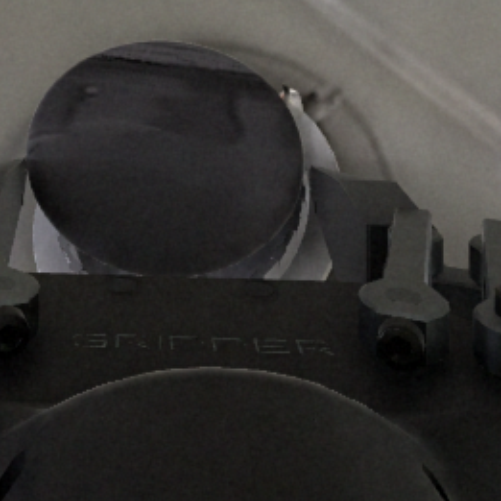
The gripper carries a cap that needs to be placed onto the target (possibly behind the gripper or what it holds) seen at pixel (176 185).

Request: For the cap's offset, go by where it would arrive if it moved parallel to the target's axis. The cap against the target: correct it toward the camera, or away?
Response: toward the camera
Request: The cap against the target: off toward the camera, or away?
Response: away
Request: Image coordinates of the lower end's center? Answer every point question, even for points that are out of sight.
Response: (164, 150)
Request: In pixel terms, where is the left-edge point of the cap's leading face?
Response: (26, 181)
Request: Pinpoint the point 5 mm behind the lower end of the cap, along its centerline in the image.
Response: (164, 136)
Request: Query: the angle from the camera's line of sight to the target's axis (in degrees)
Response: 33°
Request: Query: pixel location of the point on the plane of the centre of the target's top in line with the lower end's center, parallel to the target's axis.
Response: (173, 173)
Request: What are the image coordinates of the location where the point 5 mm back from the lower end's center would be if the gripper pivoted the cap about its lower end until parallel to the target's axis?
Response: (159, 138)
